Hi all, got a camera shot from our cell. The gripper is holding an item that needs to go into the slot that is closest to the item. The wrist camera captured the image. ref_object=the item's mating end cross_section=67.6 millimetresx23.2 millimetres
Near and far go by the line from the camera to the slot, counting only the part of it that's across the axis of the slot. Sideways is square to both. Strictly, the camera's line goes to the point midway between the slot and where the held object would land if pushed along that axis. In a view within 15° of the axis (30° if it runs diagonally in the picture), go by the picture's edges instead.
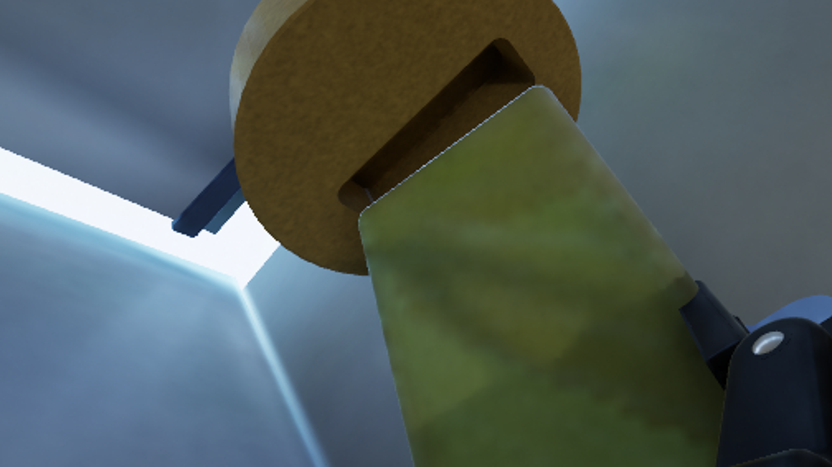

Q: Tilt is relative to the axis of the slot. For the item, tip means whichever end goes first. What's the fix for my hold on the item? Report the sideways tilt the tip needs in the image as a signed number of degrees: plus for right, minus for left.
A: -11°
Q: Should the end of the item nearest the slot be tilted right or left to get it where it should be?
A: left
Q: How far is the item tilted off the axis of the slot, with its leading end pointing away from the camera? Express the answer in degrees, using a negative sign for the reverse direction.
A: -10
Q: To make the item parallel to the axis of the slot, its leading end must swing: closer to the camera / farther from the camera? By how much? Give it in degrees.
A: Farther, 10 degrees
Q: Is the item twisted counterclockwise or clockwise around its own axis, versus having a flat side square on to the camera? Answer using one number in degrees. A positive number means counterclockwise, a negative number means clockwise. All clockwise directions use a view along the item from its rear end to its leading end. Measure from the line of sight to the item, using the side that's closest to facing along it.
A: 17
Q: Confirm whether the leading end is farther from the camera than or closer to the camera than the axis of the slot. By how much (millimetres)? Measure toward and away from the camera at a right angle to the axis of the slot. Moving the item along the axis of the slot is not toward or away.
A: Farther, 5 mm
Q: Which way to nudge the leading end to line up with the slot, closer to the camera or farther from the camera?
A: Closer
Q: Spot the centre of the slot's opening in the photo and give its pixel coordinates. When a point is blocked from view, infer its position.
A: [444, 134]
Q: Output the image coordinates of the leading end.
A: [463, 160]
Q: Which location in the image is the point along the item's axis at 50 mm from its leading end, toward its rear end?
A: [535, 311]
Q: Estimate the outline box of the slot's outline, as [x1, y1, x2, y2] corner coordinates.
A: [330, 31, 539, 231]
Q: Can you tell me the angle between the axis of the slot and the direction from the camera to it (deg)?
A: 36 degrees
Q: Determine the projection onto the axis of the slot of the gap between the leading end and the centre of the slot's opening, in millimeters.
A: 10 mm
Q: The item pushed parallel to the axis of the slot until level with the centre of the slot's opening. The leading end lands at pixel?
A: [450, 145]
